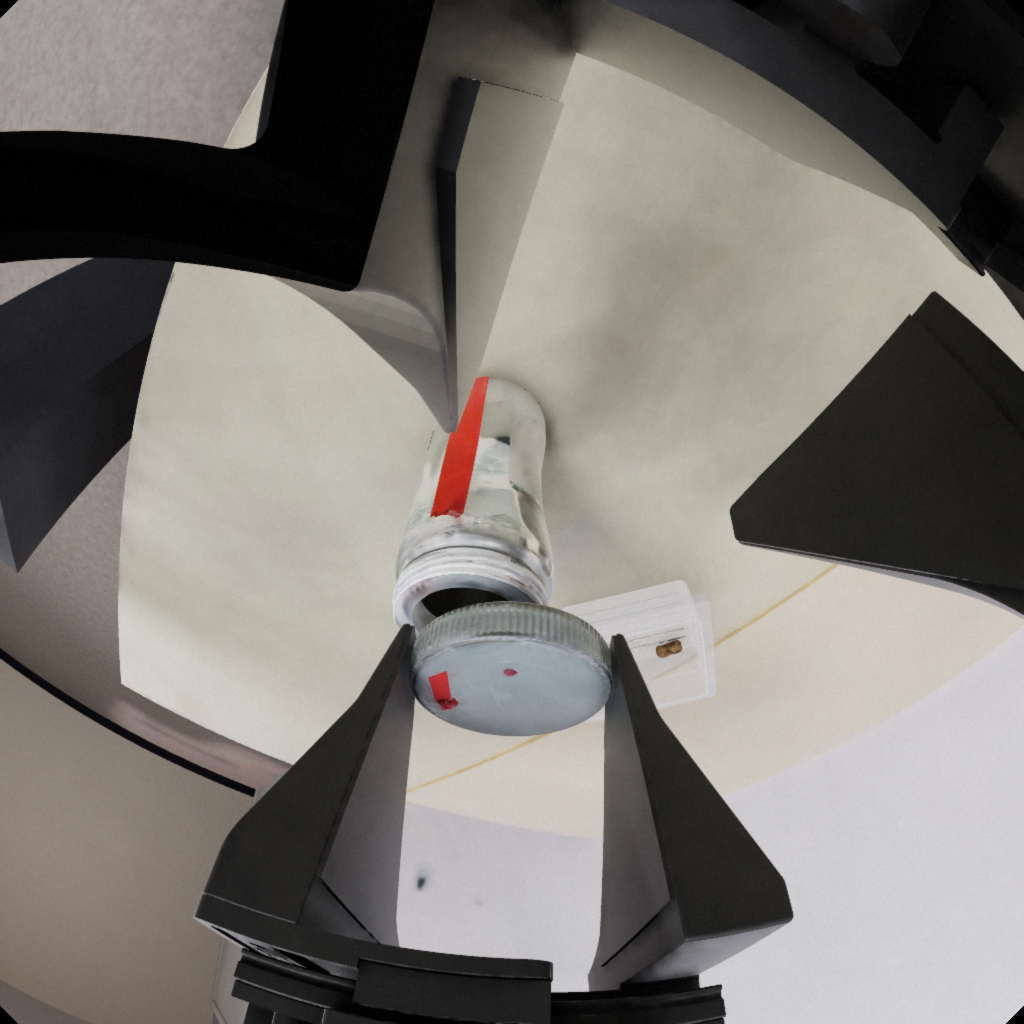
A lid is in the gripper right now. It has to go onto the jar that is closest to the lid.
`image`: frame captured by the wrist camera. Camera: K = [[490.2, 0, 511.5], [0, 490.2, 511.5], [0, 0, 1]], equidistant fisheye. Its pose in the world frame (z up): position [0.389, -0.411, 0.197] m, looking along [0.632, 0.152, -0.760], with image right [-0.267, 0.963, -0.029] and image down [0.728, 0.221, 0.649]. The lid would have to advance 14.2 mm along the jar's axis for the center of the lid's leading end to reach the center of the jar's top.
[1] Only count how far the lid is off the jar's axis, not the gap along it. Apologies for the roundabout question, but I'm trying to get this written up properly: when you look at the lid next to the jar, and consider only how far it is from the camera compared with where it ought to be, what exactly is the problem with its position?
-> It's too close to the camera
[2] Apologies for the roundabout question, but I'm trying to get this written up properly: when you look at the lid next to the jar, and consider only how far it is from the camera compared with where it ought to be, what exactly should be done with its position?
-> Move it farther from the camera
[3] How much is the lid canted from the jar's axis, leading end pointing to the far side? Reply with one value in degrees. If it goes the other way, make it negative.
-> 1
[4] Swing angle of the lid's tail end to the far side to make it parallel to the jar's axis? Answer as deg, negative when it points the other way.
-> 1
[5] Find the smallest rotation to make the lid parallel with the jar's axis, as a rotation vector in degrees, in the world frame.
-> [-1, 1, 0]
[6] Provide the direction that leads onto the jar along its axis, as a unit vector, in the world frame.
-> [0.00, 0.00, -1.00]
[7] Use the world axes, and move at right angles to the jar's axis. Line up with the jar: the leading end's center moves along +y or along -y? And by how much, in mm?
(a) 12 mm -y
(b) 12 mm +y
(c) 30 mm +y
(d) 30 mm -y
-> a
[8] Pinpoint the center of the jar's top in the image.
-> (468, 624)
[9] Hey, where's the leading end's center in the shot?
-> (511, 662)
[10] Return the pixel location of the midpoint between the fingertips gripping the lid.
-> (516, 646)
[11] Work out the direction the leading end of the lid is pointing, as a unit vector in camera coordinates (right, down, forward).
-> [0.03, -0.63, 0.77]
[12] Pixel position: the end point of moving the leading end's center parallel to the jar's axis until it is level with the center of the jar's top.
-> (512, 620)
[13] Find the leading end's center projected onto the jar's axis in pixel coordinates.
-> (464, 665)
